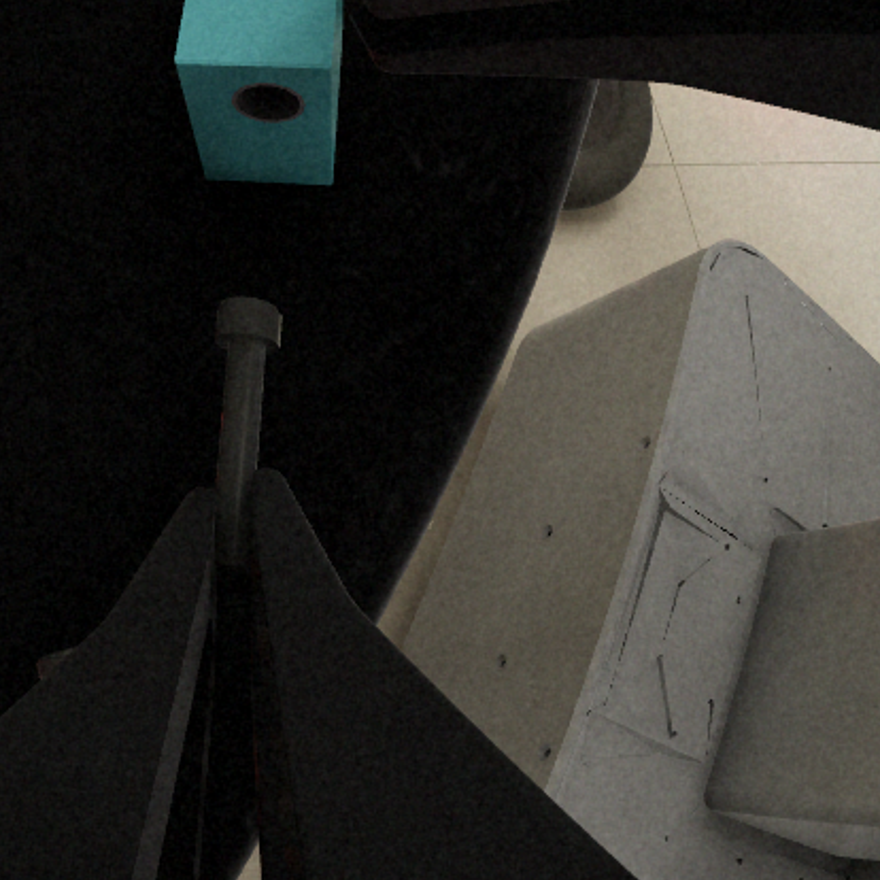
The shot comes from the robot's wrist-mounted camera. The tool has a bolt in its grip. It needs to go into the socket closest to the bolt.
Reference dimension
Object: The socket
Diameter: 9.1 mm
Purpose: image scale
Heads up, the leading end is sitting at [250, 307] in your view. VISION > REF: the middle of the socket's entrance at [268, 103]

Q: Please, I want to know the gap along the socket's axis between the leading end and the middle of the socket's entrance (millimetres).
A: 30.4
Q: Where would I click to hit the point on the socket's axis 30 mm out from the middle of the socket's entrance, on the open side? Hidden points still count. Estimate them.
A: [247, 303]
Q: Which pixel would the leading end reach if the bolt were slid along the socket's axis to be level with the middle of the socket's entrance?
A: [271, 104]
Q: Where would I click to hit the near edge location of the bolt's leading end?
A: [251, 294]
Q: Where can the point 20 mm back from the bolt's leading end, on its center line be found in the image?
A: [235, 460]
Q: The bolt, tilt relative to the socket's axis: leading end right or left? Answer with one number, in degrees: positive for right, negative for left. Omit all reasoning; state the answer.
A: 0
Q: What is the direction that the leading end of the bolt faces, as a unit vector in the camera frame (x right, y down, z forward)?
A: [0.07, -0.91, 0.41]
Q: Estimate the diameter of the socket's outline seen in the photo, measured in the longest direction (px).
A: 65
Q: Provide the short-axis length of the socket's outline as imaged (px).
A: 34
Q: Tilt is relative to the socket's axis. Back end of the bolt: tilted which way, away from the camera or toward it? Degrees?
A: Toward the camera, 3°
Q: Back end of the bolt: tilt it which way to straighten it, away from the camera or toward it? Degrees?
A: Away from the camera, 3°
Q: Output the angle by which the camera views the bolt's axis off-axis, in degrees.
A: 68
